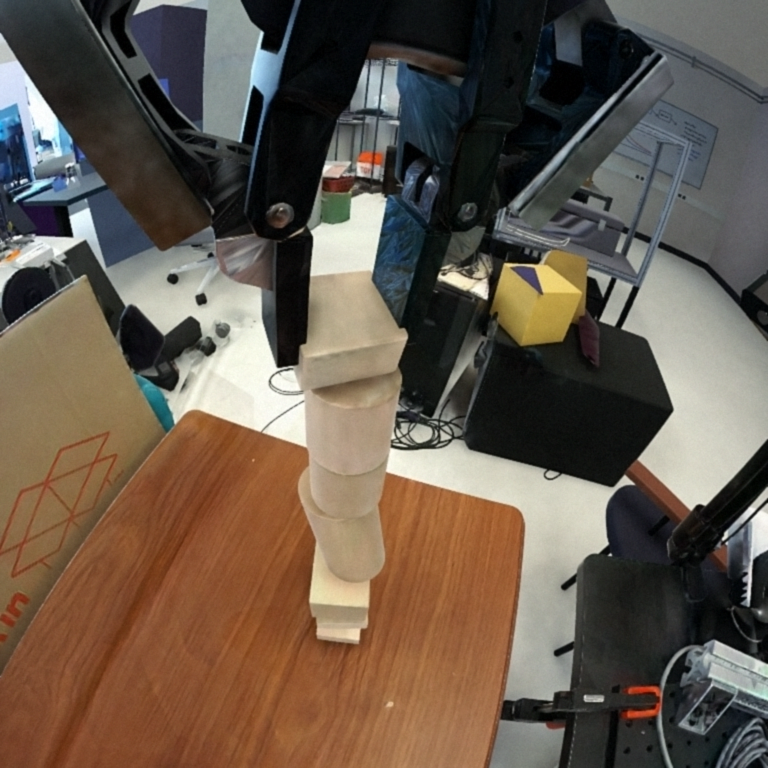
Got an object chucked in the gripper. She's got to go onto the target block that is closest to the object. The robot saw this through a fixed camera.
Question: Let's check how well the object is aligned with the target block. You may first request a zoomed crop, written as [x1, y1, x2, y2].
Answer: [210, 230, 440, 460]
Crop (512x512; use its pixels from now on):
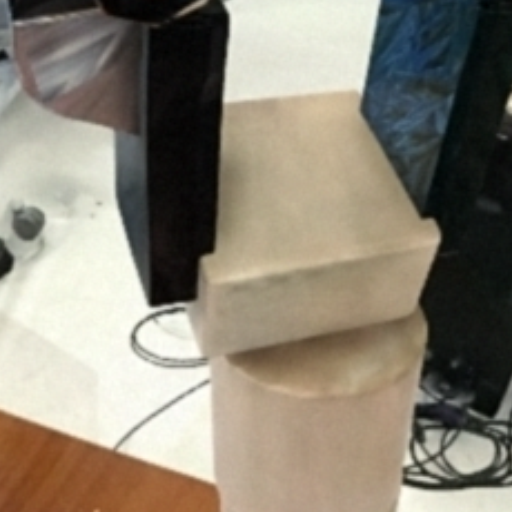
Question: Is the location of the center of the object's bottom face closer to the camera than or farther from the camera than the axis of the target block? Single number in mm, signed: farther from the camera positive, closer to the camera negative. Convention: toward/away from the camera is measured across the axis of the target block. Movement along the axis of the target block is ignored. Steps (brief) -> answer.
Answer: Bottom at [277, 252], target block at [318, 317]
Gap along the axis ≈ 4.6 mm
Pushed straight on, it lands at [276, 280]
Its miss has a component of 34.3 px farther from the camera
Scale that way ≈ 4.65 px/mm
Offset = 34.3 / 4.65 = 7.4 mm
So: 7.4
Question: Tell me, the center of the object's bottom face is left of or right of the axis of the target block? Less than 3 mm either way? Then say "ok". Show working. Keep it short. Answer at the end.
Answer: Bottom at [277, 252], target block at [318, 317]
Gap along the axis ≈ 4.6 mm
Pushed straight on, it lands at [276, 280]
Its miss has a component of 44.2 px left
Scale that way ≈ 7.5 px/mm
Offset = 44.2 / 7.5 = 5.9 mm
So: Left
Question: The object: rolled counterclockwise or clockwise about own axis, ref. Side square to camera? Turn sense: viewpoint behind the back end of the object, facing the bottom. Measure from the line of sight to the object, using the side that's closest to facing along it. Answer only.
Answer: Counterclockwise
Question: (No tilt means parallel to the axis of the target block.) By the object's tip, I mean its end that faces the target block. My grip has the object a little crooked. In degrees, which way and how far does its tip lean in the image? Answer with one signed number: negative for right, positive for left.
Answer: 5°
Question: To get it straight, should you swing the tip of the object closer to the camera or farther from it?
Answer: closer
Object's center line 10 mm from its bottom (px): [287, 198]
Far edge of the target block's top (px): [320, 252]
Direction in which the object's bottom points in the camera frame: [-0.21, 0.60, 0.77]
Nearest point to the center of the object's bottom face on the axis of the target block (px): [321, 289]
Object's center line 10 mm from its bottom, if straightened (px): [281, 188]
